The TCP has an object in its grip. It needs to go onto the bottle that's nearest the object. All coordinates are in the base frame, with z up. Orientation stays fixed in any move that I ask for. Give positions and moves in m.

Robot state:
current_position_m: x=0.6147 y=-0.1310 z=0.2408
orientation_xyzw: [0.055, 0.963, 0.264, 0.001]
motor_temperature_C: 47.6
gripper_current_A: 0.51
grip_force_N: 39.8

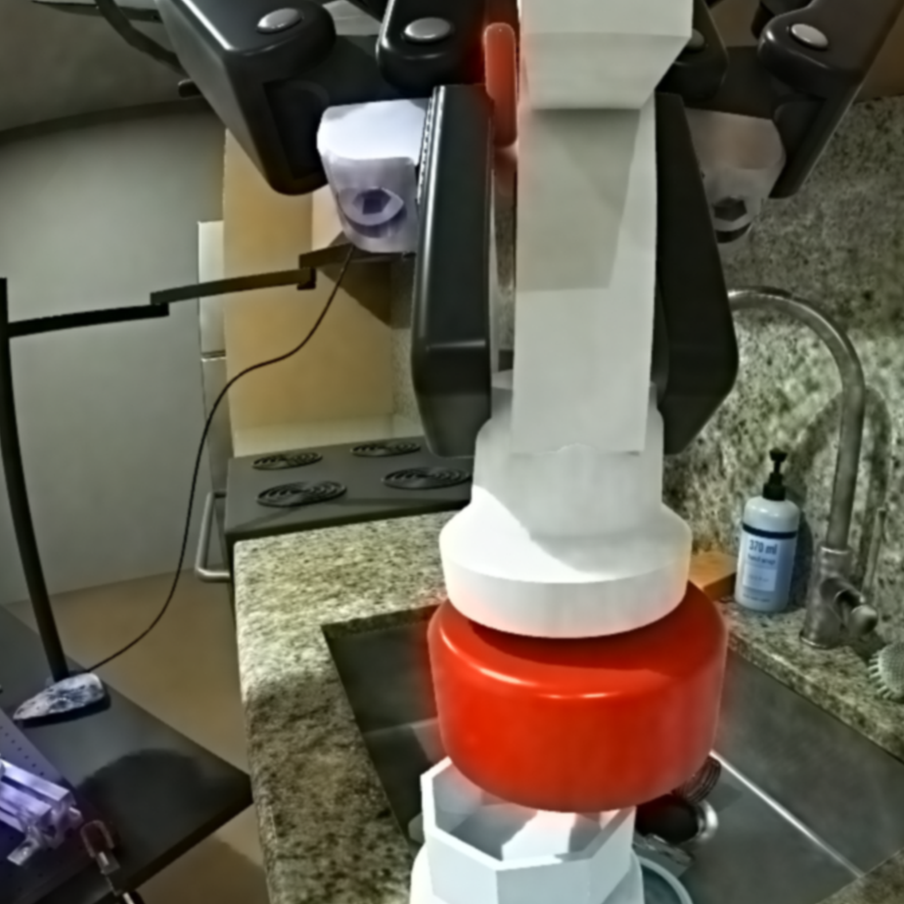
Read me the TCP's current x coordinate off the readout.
0.6147 m
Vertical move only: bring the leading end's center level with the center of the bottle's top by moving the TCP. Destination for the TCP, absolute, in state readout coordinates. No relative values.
x=0.6147 y=-0.1310 z=0.2309
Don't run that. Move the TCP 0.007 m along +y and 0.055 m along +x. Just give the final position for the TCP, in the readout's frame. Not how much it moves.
x=0.6697 y=-0.1240 z=0.2408
